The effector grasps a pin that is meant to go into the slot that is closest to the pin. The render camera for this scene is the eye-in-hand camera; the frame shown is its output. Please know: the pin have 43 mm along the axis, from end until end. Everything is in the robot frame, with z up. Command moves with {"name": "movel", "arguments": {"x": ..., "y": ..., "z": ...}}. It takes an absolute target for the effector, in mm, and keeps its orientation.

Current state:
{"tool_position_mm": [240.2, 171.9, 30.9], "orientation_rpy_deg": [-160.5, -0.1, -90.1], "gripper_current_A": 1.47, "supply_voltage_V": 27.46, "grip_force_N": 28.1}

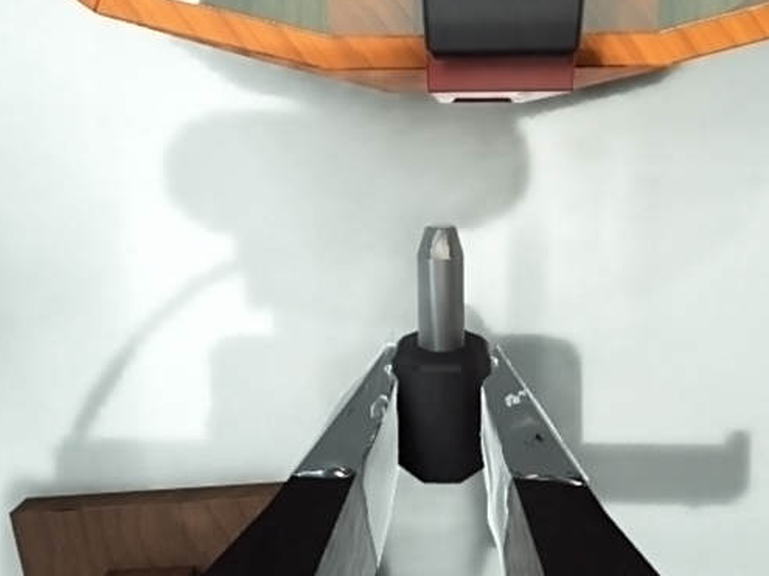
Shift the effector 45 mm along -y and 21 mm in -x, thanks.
{"name": "movel", "arguments": {"x": 219.2, "y": 126.9, "z": 30.9}}
